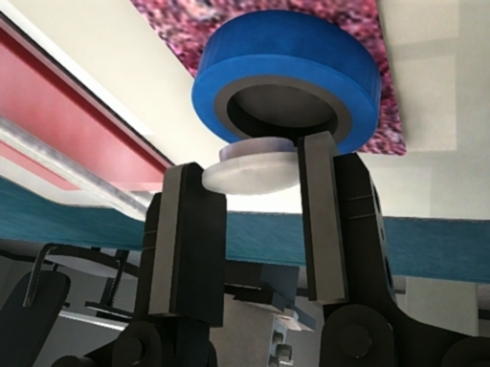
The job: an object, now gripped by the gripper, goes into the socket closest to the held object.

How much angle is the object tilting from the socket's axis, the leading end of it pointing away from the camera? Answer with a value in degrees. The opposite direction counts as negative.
-11
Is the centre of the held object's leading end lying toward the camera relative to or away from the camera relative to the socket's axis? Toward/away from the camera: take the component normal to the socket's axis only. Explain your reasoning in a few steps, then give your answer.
Leading end at (256, 149), socket at (281, 119)
Gap along the axis ≈ 11.3 mm
Pushed straight in, it lands at (264, 112)
Its miss has a component of 3.7 px toward the camera
Scale that way ≈ 2.0 px/mm
Offset = 3.7 / 2.0 = 1.8 mm
Answer: toward
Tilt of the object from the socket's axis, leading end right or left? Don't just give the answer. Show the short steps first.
Leading end at (256, 149)
10 mm back along its center line: (261, 187)
If it were straight, that would be at (248, 184)
The difference has a component of 12.7 px right
At about 4.01 px/mm, that's 12.7 / 4.01 = 3.2 mm
Its tail end leans asin(3.2 / 10) = 19° that way, so its leading end points left
Answer: left
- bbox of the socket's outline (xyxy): [226, 84, 338, 146]
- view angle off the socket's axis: 58°
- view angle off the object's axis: 74°
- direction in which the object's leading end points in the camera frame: [-0.12, -0.97, 0.20]
